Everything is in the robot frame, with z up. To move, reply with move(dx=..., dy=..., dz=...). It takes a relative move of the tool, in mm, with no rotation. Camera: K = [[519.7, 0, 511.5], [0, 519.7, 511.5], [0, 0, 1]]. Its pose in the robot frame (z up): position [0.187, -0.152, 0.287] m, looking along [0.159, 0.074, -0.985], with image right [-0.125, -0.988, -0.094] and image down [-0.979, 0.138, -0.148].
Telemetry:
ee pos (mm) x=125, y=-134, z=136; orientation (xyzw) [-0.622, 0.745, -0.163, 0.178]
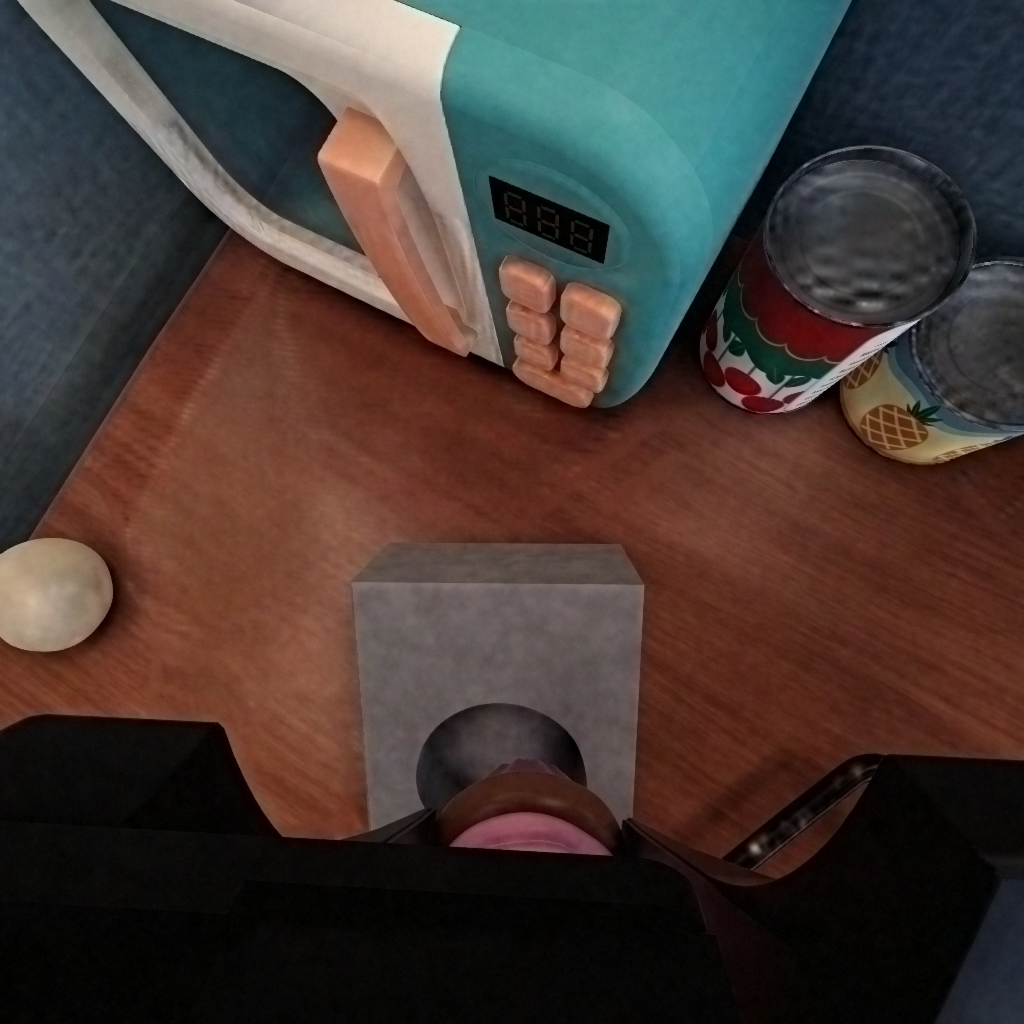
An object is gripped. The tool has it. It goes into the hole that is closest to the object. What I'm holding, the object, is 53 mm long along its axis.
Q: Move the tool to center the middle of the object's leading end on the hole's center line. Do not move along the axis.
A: move(dx=1, dy=8, dz=0)
